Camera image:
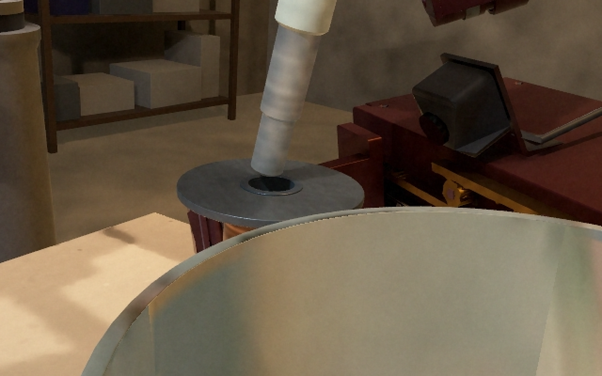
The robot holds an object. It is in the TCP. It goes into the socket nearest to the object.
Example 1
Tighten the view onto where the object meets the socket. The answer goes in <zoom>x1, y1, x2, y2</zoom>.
<zoom>170, 50, 340, 220</zoom>
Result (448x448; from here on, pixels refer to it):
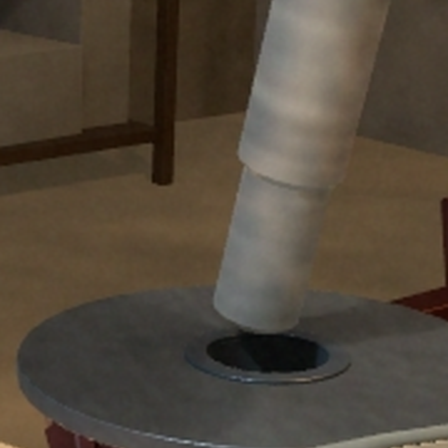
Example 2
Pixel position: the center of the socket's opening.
[268, 352]
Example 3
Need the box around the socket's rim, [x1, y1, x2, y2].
[207, 332, 328, 372]
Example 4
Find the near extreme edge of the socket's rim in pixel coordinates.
[267, 372]
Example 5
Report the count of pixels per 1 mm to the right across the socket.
8.9
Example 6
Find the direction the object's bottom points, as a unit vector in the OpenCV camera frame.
[-0.24, 0.87, 0.44]
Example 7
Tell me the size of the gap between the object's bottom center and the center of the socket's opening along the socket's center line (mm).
2.9 mm
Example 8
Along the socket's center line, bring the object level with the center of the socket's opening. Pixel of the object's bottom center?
[253, 341]
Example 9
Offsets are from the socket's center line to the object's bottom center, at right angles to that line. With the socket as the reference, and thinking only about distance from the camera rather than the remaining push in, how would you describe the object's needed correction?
Closer to the camera
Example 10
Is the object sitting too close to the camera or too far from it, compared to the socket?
Too far
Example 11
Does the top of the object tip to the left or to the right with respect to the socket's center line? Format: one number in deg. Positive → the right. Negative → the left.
10
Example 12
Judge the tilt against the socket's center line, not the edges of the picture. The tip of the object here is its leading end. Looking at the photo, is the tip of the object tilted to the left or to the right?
To the left.
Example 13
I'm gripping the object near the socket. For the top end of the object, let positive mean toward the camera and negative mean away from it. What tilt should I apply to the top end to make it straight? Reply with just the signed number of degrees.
-8
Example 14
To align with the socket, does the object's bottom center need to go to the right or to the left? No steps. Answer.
Right
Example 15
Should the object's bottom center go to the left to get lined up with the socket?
No
